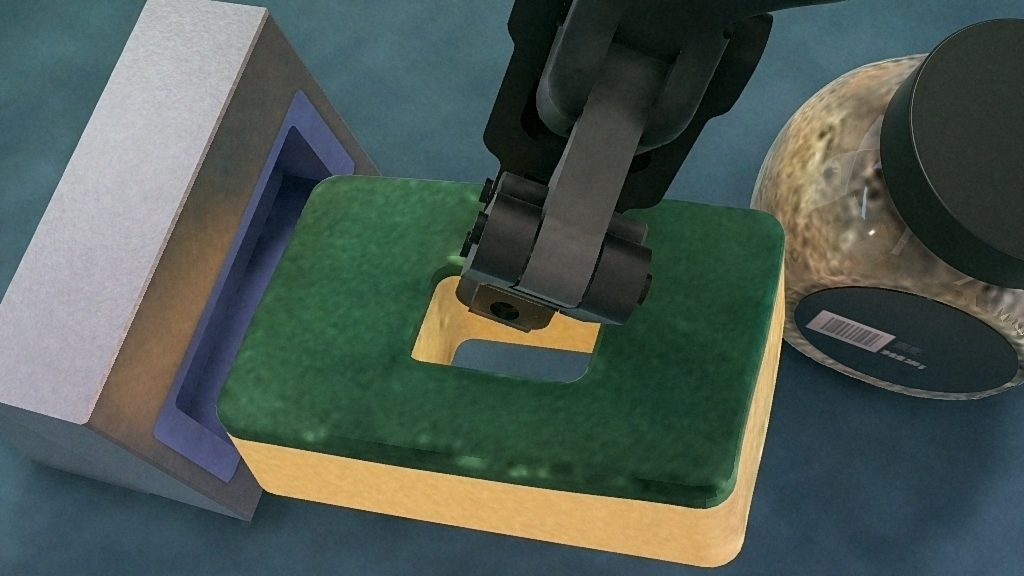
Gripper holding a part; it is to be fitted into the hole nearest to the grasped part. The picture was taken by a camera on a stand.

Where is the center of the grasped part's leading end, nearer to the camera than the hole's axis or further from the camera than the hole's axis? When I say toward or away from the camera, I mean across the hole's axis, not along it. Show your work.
Leading end at (283, 324), hole at (263, 286)
Gap along the axis ≈ 13.1 mm
Pushed straight in, it lands at (235, 313)
Its miss has a component of 21.5 px nearer to the camera
Scale that way ≈ 2.22 px/mm
Offset = 21.5 / 2.22 = 9.7 mm
Answer: Nearer

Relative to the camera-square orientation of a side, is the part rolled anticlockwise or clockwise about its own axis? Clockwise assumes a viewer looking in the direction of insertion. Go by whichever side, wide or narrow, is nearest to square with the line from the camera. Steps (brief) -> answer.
Across its leading end, its midline runs from (230, 445) to (331, 217)
Square to the camera, that would run from (264, 465) to (302, 185)
So it's rolled about 33° clockwise
Answer: Clockwise

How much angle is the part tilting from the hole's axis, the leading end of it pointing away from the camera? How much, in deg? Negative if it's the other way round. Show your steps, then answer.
Leading end at (283, 324)
50 mm back along its center line: (489, 350)
If it were straight, that would be at (482, 370)
The difference has a component of 3.8 px further from the camera
At about 1.6 px/mm, that's 3.8 / 1.6 = 2.4 mm
Its back end leans asin(2.4 / 50) = 3° that way, so its leading end points nearer to the camera
Answer: -3

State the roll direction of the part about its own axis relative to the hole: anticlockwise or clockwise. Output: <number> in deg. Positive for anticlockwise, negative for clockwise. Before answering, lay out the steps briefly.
Across its leading end, its midline runs from (230, 445) to (331, 217)
Matched to the hole, that would run from (243, 459) to (321, 199)
So it's rolled about 14° clockwise
Answer: -14

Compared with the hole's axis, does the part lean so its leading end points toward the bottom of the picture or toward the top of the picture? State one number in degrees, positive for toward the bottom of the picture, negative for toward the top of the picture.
5

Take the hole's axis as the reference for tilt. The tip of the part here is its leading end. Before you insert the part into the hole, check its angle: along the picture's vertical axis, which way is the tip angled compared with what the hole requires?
Down

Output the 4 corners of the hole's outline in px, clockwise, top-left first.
(292, 122), (340, 186), (235, 448), (172, 405)

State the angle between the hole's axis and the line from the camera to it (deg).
59

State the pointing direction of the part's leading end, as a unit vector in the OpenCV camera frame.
[-0.95, -0.11, 0.29]
